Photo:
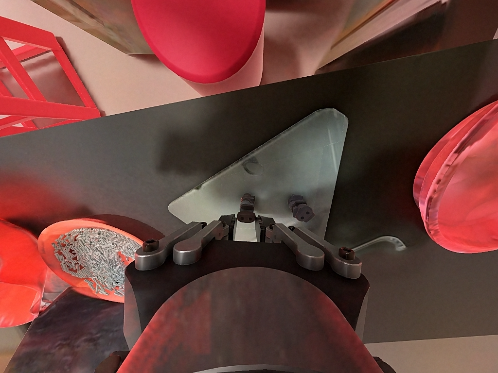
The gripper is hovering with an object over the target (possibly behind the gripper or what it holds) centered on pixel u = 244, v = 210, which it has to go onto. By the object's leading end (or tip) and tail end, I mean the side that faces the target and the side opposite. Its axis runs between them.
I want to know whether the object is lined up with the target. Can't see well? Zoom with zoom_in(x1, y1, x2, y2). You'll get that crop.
zoom_in(200, 160, 300, 260)
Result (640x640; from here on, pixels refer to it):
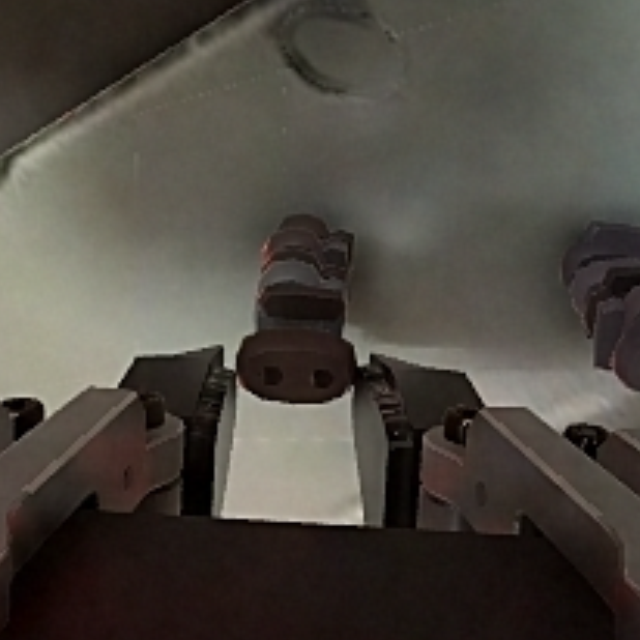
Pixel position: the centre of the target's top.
(288, 322)
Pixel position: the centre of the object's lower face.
(296, 353)
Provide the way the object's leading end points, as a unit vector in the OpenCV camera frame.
[-0.01, -0.44, 0.90]
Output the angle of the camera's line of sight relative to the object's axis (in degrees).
37 degrees
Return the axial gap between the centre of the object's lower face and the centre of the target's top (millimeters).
10 mm
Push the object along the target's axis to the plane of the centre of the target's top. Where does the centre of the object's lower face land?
(297, 324)
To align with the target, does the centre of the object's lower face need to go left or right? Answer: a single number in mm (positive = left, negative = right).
2
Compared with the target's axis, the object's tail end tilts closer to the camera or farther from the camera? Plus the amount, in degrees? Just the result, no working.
farther, 2 degrees
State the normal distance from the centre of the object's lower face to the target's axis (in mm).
2 mm
